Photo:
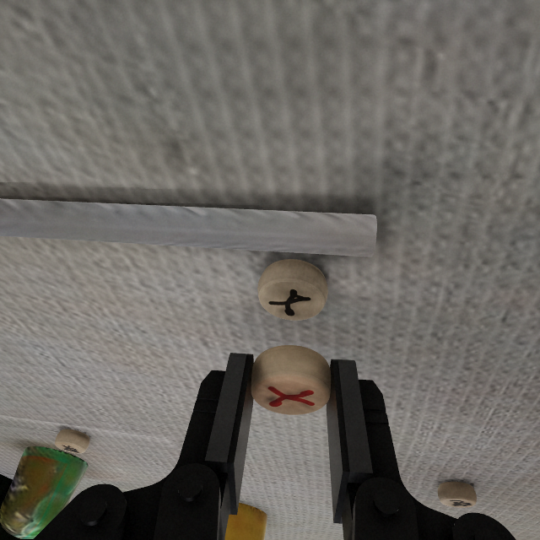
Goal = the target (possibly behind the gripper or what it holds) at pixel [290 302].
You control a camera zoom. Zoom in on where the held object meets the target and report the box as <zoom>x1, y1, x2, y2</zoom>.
<zoom>180, 220, 390, 430</zoom>
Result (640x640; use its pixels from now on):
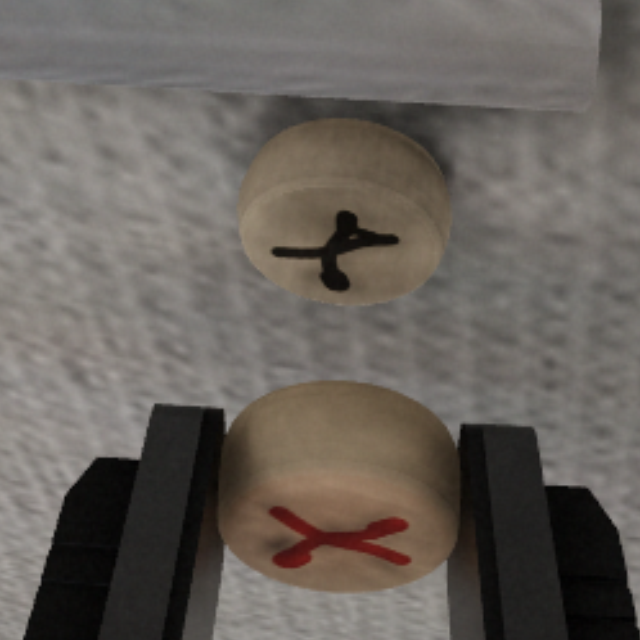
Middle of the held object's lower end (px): (340, 442)
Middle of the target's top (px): (338, 252)
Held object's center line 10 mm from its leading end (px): (336, 529)
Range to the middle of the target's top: 14.9 cm
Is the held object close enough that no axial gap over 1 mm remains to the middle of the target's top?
No
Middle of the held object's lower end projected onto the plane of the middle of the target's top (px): (362, 255)
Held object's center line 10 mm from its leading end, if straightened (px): (330, 532)
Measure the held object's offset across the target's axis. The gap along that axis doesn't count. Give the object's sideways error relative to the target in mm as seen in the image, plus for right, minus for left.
+2.8 mm
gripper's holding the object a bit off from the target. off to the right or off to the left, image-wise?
to the right
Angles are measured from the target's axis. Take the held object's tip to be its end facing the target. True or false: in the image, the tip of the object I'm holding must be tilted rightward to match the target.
True
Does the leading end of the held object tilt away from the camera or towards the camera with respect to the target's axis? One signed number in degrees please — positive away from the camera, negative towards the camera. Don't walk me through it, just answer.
5
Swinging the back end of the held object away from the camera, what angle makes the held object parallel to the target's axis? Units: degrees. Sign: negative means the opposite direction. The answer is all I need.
5
